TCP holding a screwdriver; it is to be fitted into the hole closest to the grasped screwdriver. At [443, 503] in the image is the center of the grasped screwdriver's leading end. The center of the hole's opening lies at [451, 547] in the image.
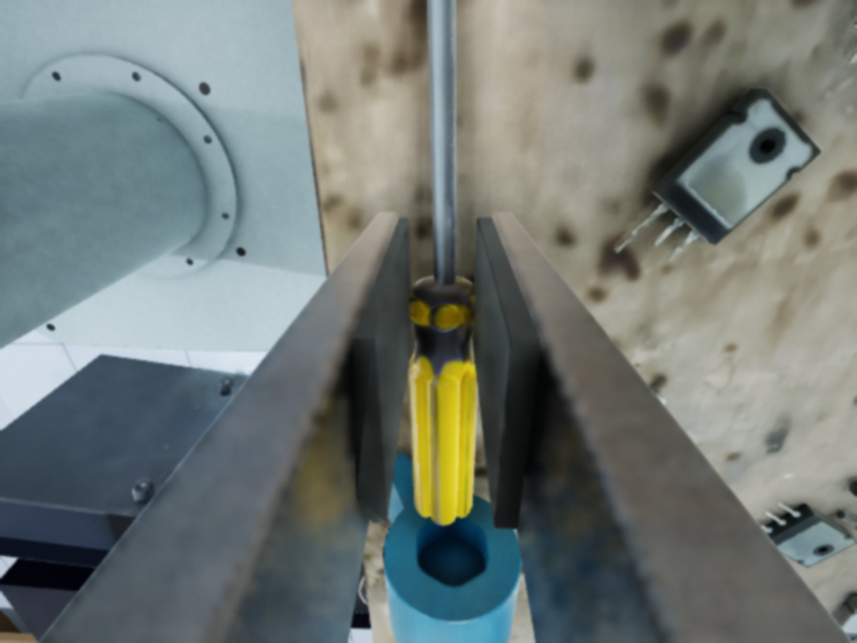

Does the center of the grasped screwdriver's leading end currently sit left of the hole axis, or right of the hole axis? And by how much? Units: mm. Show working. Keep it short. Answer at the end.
Leading end at [443, 503], hole at [451, 547]
Gap along the axis ≈ 3.6 mm
Pushed straight in, it lands at [443, 511]
Its miss has a component of 9.0 px left
Scale that way ≈ 3.57 px/mm
Offset = 9.0 / 3.57 = 2.5 mm
Final answer: 2.5 mm left

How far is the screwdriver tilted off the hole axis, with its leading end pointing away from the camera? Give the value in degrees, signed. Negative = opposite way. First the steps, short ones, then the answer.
Leading end at [443, 503]
50 mm back along its center line: [442, 355]
If it were straight, that would be at [443, 360]
The difference has a component of 5.9 px farther from the camera
At about 2.46 px/mm, that's 5.9 / 2.46 = 2.4 mm
Its tail end leans asin(2.4 / 50) = 3° that way, so its leading end points closer to the camera
Final answer: -3

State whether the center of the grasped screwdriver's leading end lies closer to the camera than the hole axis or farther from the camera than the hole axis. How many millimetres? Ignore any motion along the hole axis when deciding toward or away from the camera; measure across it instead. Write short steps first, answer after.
Leading end at [443, 503], hole at [451, 547]
Gap along the axis ≈ 3.6 mm
Pushed straight in, it lands at [443, 511]
Its miss has a component of 35.4 px farther from the camera
Scale that way ≈ 3.25 px/mm
Offset = 35.4 / 3.25 = 10.9 mm
Final answer: 10.9 mm farther

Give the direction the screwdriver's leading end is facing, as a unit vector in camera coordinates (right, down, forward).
[0.02, 0.89, 0.46]
